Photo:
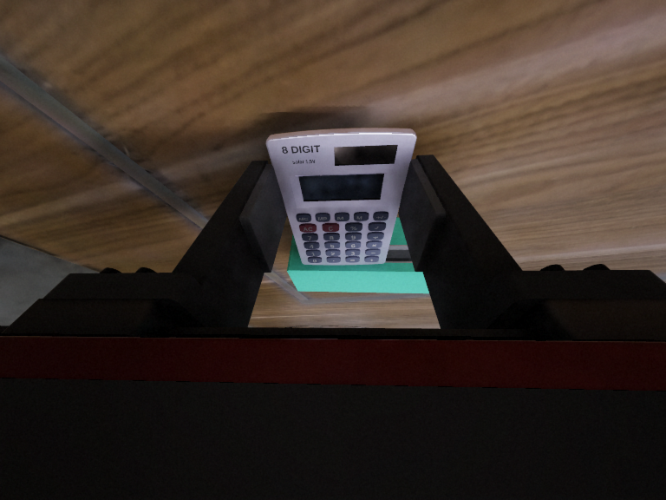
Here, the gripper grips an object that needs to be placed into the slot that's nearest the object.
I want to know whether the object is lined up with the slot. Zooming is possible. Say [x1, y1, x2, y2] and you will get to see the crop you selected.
[160, 80, 430, 350]
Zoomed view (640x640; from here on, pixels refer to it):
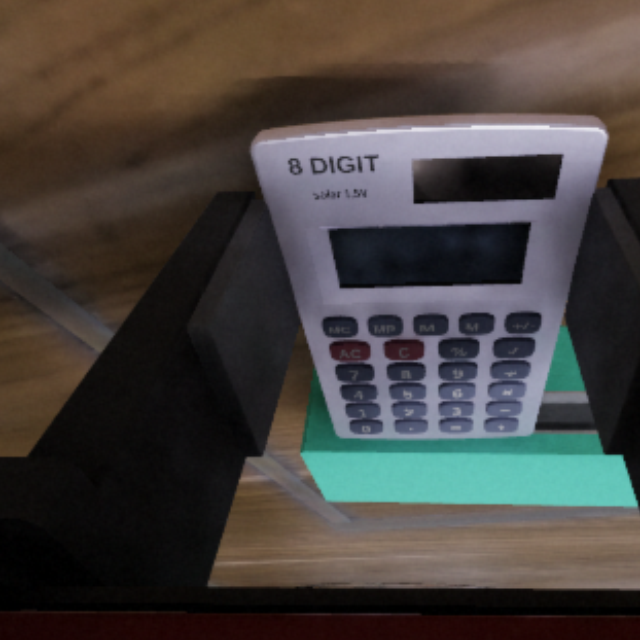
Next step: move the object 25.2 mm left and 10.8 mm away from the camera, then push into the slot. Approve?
No. That move goes the wrong way. Tilt the object's rear end 5 degrees towards the camera, pivoting on its leading end. Shift the object 25.2 mm right and 10.8 mm away from the camera. Then push it straight in.
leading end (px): (433, 430)
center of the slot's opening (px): (524, 411)
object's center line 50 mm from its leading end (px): (430, 299)
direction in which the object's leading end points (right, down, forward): [0.05, 0.59, 0.81]
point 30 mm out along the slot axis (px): (539, 349)
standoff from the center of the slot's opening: 2.0 mm
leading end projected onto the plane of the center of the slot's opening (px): (433, 434)
